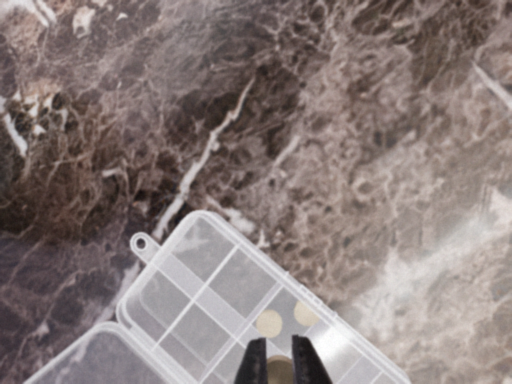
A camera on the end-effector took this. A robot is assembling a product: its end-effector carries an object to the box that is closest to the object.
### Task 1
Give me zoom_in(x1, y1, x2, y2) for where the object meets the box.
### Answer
zoom_in(200, 224, 360, 384)
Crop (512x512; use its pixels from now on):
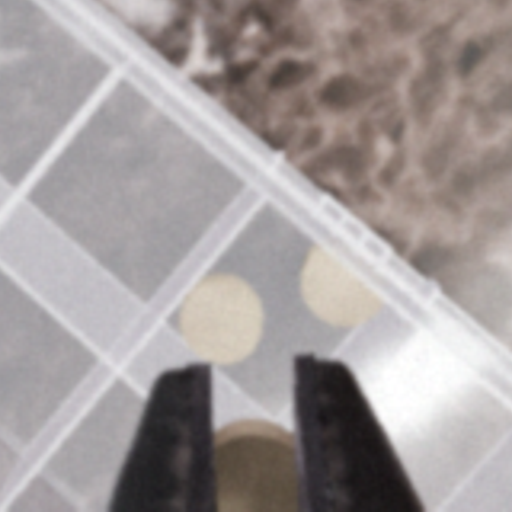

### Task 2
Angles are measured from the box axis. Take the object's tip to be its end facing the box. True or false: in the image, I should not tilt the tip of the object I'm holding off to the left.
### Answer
True

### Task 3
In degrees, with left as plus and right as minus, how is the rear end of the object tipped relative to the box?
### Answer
-6.5°

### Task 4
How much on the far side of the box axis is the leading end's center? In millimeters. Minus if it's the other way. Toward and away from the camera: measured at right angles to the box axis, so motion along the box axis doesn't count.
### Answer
0

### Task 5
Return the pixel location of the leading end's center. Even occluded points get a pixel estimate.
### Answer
x=253, y=467

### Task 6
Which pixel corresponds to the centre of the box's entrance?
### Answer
x=265, y=350

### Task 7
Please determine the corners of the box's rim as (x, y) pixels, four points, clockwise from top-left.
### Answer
x=266, y=199, x=417, y=329, x=265, y=501, x=121, y=370

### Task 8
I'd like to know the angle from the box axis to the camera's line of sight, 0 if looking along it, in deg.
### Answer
25.8°

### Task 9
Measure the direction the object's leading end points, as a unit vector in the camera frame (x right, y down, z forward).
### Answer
[0.05, -0.04, 1.00]

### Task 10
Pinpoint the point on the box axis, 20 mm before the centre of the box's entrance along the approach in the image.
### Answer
x=252, y=438

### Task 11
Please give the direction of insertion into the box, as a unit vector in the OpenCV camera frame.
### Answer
[0.16, 0.00, 0.99]

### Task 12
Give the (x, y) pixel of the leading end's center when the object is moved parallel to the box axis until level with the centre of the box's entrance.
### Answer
x=269, y=350

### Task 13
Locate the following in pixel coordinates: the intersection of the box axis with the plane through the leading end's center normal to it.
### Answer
x=248, y=466
